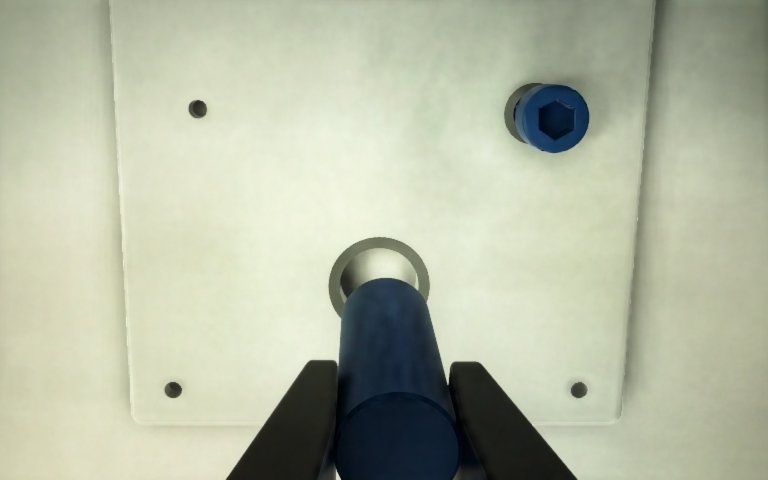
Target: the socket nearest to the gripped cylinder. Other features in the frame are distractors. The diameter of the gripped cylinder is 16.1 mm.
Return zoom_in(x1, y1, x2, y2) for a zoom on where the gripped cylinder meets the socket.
zoom_in(280, 180, 580, 480)
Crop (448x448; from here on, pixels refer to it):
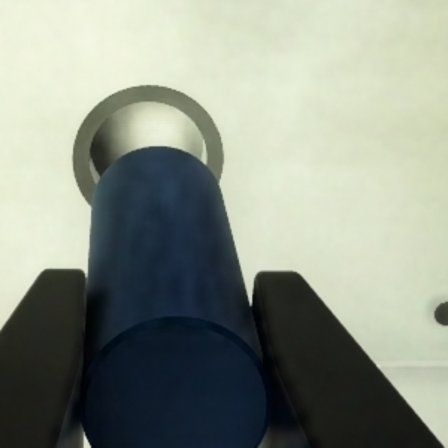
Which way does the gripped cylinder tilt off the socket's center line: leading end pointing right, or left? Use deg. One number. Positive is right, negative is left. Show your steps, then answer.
Leading end at x=157, y=207
30 mm back along its center line: x=167, y=311
If it were straight, that would be at x=169, y=302
The difference has a component of 3.2 px left
At about 10.2 px/mm, that's 3.2 / 10.2 = 0.3 mm
Its tail end leans asin(0.3 / 30) = 1° that way, so its leading end points right
Final answer: 1
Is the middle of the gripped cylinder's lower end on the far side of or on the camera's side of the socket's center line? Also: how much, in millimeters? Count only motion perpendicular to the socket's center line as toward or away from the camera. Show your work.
Leading end at x=157, y=207, socket at x=148, y=159
Gap along the axis ≈ 28.3 mm
Pushed straight in, it lands at x=150, y=147
Its miss has a component of 11.2 px towards the camera
Scale that way ≈ 6.66 px/mm
Offset = 11.2 / 6.66 = 1.7 mm
Final answer: 1.7 mm to the camera's side
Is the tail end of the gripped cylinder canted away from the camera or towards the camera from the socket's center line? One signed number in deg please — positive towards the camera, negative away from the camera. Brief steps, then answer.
If it were straight, the gripped cylinder would be seen about 18° from end-on
It's seen about 20° from end-on
Its tail end leans 20 - 18 = 2° away from the camera, so its leading end points towards the camera
Final answer: -2
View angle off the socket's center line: 16°
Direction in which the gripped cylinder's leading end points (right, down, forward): [-0.03, -0.25, 0.97]
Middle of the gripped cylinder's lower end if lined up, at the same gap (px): x=155, y=221
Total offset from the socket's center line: 1.8 mm
